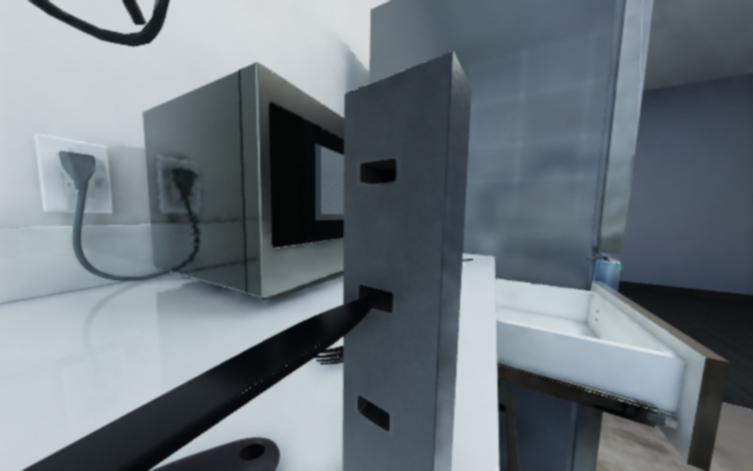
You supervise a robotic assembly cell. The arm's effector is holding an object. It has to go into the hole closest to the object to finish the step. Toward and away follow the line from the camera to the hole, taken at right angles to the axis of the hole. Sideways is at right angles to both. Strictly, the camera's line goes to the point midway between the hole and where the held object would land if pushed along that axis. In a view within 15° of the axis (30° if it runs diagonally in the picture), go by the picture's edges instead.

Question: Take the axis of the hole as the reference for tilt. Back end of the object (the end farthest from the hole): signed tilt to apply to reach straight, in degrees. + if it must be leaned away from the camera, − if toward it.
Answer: 4°
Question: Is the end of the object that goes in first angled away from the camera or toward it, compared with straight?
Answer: away
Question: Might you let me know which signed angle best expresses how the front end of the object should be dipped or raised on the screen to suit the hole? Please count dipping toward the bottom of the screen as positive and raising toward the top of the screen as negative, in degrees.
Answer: +3°
